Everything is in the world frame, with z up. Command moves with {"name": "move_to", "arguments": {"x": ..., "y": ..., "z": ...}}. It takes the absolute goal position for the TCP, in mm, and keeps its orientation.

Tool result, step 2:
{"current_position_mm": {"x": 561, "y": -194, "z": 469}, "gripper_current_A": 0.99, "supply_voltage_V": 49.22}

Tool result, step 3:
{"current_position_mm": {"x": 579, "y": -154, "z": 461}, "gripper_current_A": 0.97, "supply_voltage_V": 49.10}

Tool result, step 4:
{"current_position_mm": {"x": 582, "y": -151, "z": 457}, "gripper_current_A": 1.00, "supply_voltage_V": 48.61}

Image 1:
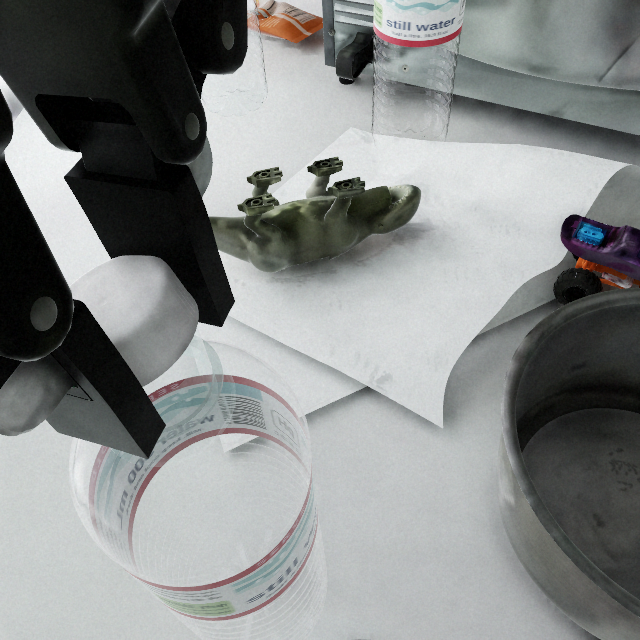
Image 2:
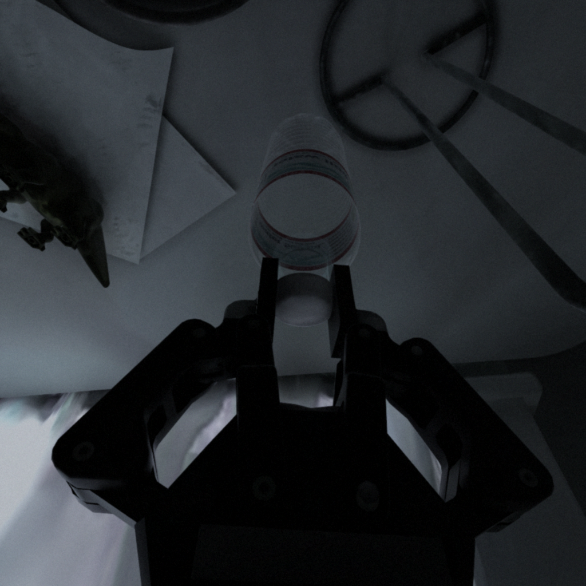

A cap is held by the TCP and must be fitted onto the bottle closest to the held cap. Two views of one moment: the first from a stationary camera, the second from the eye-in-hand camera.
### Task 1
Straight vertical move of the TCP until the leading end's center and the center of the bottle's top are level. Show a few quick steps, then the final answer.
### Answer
Now at {"x": 582, "y": -151, "z": 457}
Move by {"x": 0, "y": 0, "z": -16}
x: 582 + 0 = 582
y: -151 + 0 = -151
z: 457 - 16 = 441
Answer: {"name": "move_to", "arguments": {"x": 582, "y": -151, "z": 441}}
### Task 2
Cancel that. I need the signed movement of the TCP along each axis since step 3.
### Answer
{"x": 3, "y": 3, "z": -4}
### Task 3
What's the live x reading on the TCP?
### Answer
582 mm
